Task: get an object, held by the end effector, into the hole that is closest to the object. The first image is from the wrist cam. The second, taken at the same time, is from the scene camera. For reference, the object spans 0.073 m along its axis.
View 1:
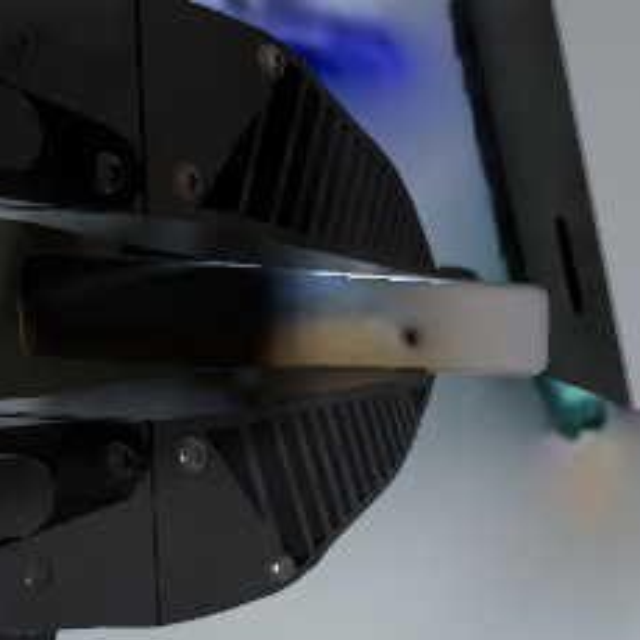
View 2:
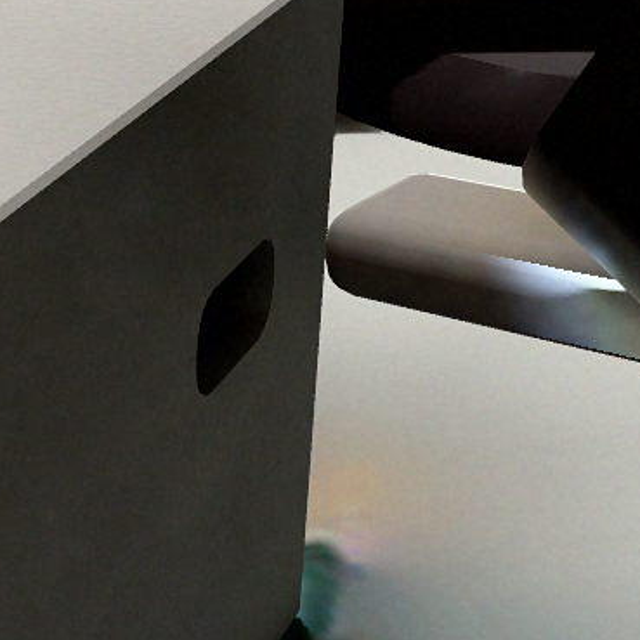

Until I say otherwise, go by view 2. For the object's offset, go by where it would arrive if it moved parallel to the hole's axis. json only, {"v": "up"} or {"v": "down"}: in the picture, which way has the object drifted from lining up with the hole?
{"v": "up"}

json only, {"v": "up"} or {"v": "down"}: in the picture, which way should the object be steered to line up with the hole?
{"v": "down"}

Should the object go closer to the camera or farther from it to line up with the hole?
Closer

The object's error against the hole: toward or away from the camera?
Away

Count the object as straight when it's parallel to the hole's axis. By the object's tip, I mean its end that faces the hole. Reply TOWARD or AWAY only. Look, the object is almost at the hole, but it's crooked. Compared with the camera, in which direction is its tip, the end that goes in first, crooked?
AWAY

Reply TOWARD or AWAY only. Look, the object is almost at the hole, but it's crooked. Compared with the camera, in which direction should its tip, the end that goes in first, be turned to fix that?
TOWARD
